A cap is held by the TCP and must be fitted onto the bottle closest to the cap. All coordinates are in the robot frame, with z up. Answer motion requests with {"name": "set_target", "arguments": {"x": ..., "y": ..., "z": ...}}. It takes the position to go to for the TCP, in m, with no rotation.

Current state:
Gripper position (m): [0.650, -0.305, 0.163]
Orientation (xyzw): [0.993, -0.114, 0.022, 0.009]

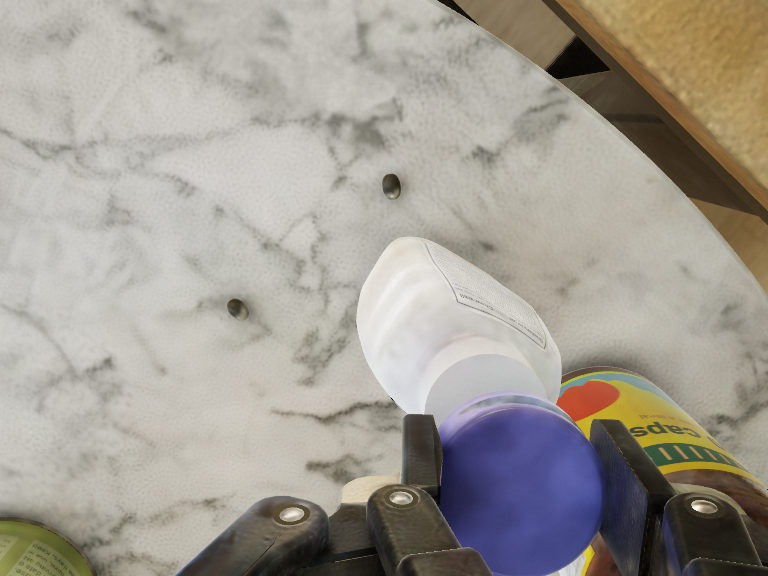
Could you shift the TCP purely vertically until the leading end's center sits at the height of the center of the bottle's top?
{"name": "set_target", "arguments": {"x": 0.650, "y": -0.305, "z": 0.132}}
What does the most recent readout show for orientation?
[0.993, -0.114, 0.022, 0.009]
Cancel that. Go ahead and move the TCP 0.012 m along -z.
{"name": "set_target", "arguments": {"x": 0.650, "y": -0.305, "z": 0.151}}
